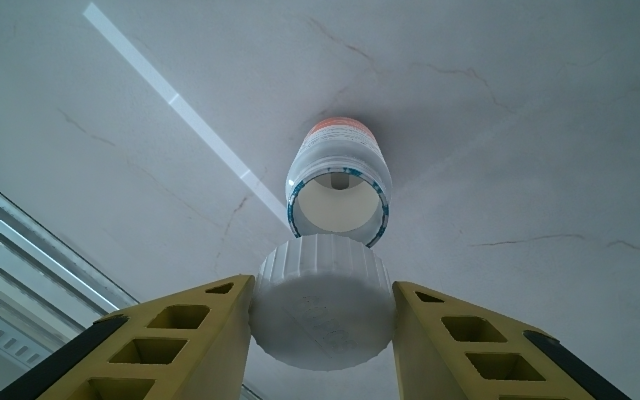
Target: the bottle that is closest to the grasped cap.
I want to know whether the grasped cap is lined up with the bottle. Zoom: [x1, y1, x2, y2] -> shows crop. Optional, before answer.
[170, 120, 420, 370]
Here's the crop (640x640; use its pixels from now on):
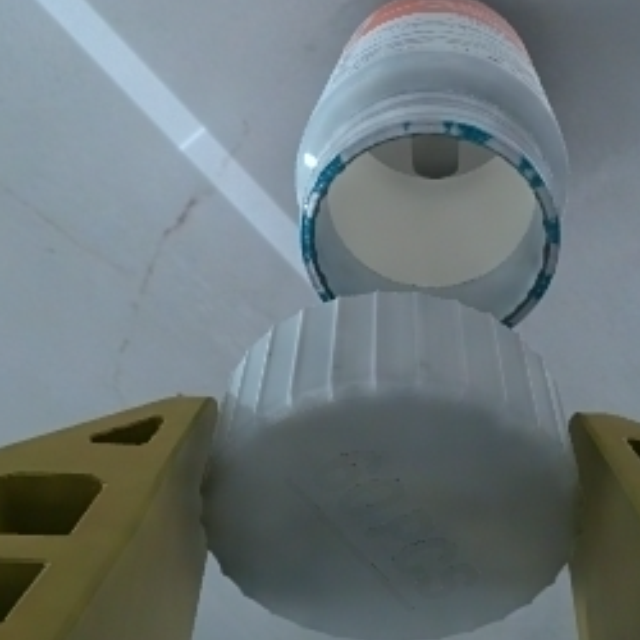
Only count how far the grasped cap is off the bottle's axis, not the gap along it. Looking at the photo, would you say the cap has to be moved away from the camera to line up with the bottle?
No
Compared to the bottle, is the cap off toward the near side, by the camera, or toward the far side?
Toward the far side, 16 mm.
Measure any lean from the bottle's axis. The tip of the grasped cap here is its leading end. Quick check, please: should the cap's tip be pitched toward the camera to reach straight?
No
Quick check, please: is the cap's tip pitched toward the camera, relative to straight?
Yes
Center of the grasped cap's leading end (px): (391, 428)
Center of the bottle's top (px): (429, 246)
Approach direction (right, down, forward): [0.07, -0.41, 0.91]
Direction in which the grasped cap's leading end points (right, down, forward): [0.01, -0.49, 0.87]
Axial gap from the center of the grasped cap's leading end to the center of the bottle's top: 18 mm
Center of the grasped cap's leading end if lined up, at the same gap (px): (426, 317)
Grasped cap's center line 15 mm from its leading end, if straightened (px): (382, 521)
